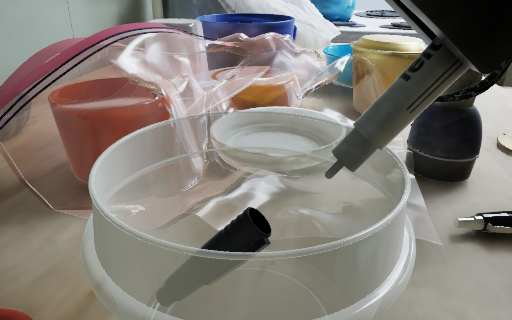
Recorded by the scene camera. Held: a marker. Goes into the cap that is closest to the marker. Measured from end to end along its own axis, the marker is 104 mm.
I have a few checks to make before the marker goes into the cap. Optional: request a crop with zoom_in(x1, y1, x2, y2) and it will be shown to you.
zoom_in(140, 60, 400, 320)
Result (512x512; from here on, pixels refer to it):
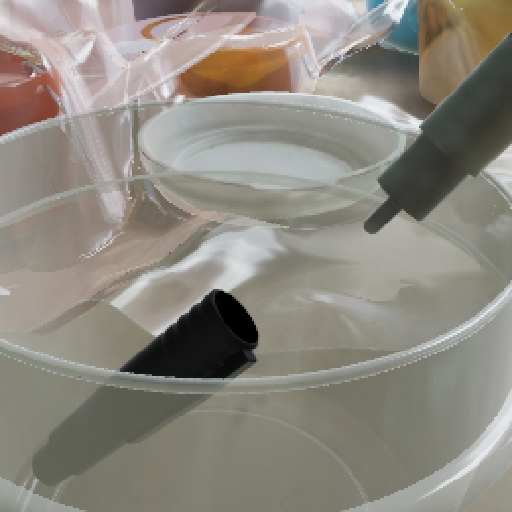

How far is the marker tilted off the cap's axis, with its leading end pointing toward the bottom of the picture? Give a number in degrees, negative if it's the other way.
6

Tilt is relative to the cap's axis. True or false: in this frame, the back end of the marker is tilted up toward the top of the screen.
True

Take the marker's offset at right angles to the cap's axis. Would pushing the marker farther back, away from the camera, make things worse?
No

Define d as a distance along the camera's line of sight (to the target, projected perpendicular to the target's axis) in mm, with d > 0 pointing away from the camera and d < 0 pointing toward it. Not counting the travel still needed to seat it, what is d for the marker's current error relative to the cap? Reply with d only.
-7
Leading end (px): [366, 232]
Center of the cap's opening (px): [236, 316]
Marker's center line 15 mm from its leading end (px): [437, 161]
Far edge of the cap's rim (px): [245, 309]
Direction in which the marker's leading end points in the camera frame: [-0.64, 0.70, 0.32]
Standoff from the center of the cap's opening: 28 mm
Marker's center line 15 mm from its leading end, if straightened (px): [445, 169]
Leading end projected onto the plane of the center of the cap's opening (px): [231, 339]
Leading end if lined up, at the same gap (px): [363, 215]
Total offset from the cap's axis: 8 mm
